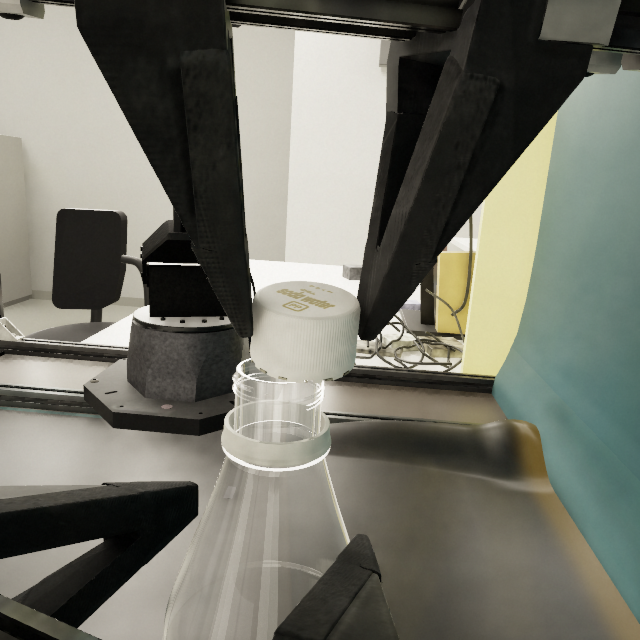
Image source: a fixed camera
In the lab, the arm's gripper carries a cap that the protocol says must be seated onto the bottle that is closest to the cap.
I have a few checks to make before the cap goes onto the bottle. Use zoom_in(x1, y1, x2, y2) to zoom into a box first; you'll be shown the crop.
zoom_in(160, 210, 410, 460)
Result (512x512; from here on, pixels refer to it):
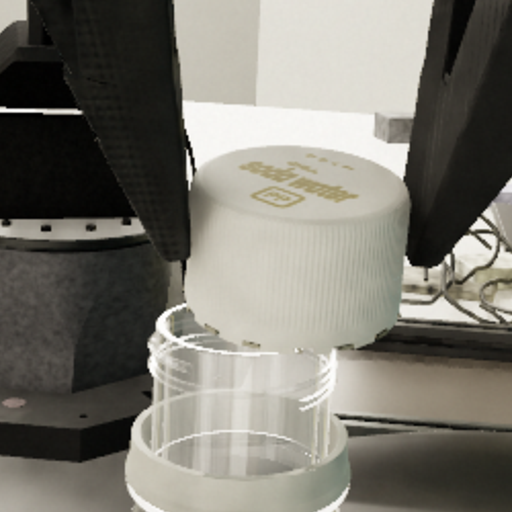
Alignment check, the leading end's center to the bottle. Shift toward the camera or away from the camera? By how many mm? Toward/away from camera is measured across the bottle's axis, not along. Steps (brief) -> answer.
Leading end at (292, 300), bottle at (245, 324)
Gap along the axis ≈ 2.6 mm
Pushed straight on, it lands at (291, 318)
Its miss has a component of 8.3 px away from the camera
Scale that way ≈ 2.35 px/mm
Offset = 8.3 / 2.35 = 3.5 mm
Answer: Toward, 3.5 mm
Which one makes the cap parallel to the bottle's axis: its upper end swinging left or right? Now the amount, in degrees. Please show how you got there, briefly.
Leading end at (292, 300)
10 mm back along its center line: (297, 236)
If it were straight, that would be at (296, 231)
The difference has a component of 0.9 px right
At about 7.26 px/mm, that's 0.9 / 7.26 = 0.1 mm
Its upper end leans asin(0.1 / 10) = 1° that way, so its leading end points left
Answer: Left, 1°
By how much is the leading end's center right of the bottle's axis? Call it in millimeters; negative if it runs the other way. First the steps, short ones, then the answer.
Leading end at (292, 300), bottle at (245, 324)
Gap along the axis ≈ 2.6 mm
Pushed straight on, it lands at (291, 318)
Its miss has a component of 45.9 px right
Scale that way ≈ 7.18 px/mm
Offset = 45.9 / 7.18 = 6.4 mm
Answer: 6.4
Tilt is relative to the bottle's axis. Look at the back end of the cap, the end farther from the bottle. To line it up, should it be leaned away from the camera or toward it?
Away
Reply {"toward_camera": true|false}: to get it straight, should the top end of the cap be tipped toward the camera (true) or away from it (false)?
{"toward_camera": false}
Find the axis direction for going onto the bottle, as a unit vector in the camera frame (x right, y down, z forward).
[-0.06, 0.97, 0.24]
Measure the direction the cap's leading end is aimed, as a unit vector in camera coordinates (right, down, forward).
[-0.08, 0.91, 0.40]
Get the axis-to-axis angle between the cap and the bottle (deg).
10°
